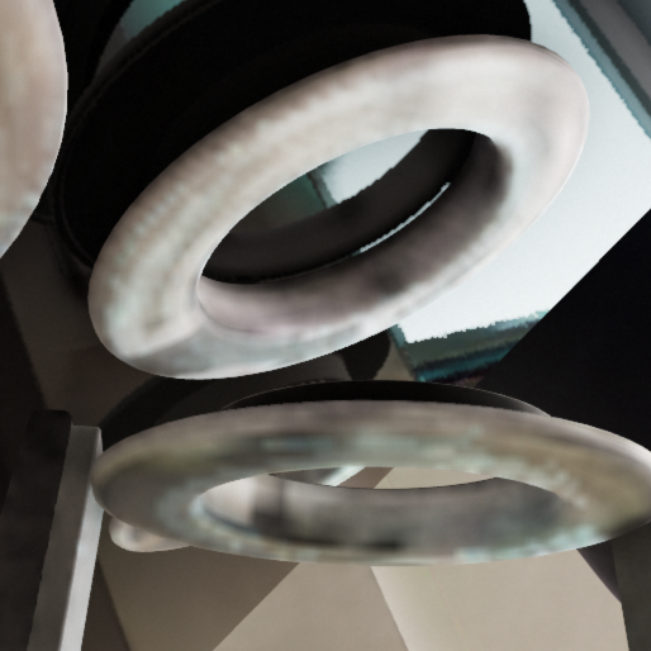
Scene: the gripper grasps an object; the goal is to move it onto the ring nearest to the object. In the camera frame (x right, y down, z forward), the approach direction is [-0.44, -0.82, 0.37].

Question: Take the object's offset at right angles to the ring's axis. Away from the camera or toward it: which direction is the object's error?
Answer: Away from the camera.
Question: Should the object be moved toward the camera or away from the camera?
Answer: toward the camera
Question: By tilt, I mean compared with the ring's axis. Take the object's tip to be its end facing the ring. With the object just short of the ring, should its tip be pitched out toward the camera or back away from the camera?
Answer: Out toward the camera
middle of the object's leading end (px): (383, 443)
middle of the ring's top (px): (363, 249)
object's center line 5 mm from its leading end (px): (382, 484)
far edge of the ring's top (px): (396, 330)
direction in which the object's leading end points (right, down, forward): [0.01, -0.89, 0.45]
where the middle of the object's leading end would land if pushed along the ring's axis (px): (311, 296)
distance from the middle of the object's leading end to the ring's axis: 10 mm
